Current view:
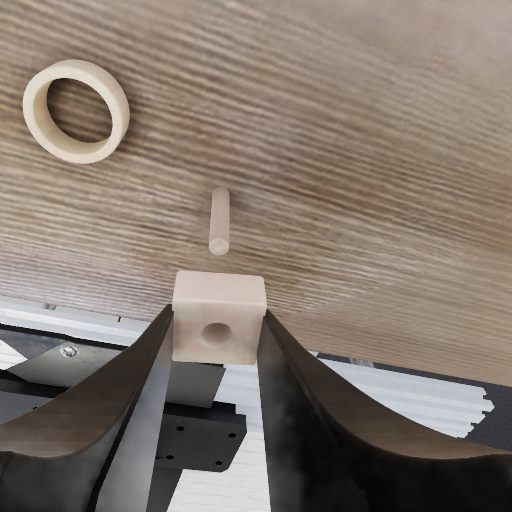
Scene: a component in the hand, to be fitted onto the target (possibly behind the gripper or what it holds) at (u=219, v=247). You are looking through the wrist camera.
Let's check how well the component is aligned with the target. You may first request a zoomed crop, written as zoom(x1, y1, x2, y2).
zoom(150, 230, 300, 380)
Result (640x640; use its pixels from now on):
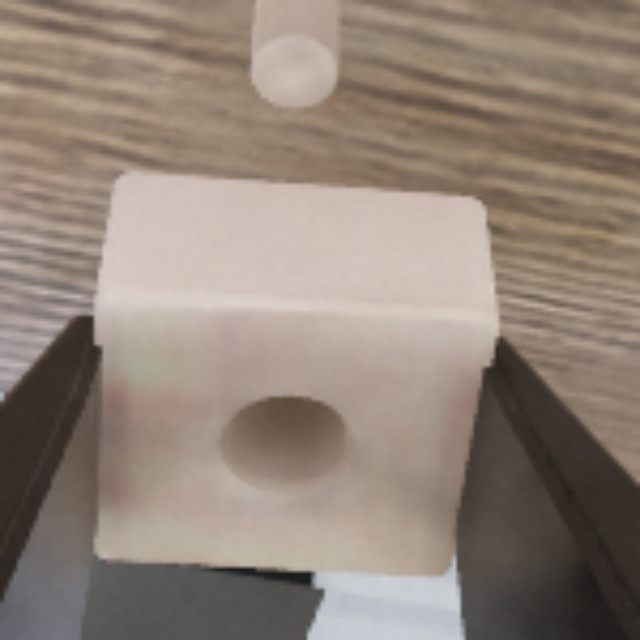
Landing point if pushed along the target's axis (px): x=296, y=106
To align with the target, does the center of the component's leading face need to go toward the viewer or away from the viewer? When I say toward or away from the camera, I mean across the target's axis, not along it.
Toward
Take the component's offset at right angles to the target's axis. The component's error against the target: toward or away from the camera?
Away
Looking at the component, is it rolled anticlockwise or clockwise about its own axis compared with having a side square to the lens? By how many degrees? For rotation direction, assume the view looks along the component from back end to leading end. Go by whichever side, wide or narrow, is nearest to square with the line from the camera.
Clockwise, 4 degrees
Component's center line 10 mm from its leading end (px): x=286, y=399
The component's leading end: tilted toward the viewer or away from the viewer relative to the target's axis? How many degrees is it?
Away, 1 degree
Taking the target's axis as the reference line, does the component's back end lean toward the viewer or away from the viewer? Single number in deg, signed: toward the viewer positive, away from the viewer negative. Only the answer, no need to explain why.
1
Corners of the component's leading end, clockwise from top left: x=115, y=168, x=487, y=196, x=442, y=449, x=105, y=430
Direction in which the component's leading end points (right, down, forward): [-0.06, -0.56, 0.83]
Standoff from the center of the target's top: 32 mm
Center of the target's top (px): x=294, y=74
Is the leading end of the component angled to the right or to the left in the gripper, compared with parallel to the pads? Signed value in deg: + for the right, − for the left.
1
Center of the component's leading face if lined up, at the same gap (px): x=286, y=283
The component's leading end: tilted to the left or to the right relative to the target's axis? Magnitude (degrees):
0 degrees
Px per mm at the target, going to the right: 10.2
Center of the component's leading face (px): x=289, y=318
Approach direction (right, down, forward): [-0.05, -0.57, 0.82]
